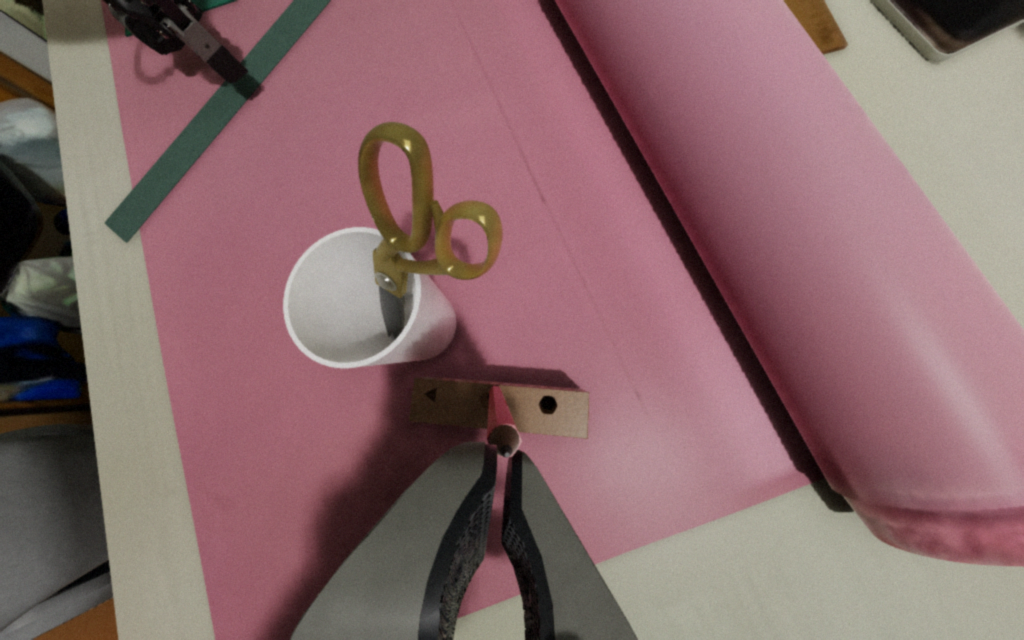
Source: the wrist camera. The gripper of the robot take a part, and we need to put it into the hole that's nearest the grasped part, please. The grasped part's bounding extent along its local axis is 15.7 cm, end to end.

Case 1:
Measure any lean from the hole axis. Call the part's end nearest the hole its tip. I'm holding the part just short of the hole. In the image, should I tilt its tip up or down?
Down
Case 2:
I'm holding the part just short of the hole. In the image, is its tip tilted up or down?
Up
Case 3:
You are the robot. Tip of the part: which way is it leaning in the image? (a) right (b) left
b
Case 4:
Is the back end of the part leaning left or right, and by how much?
Right, 10°
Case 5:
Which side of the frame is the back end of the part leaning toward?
Right
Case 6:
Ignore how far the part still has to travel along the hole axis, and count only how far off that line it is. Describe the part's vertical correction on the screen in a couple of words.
Move it down
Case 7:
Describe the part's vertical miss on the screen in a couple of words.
Too far up
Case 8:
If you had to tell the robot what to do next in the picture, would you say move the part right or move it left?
I'd say move it left.
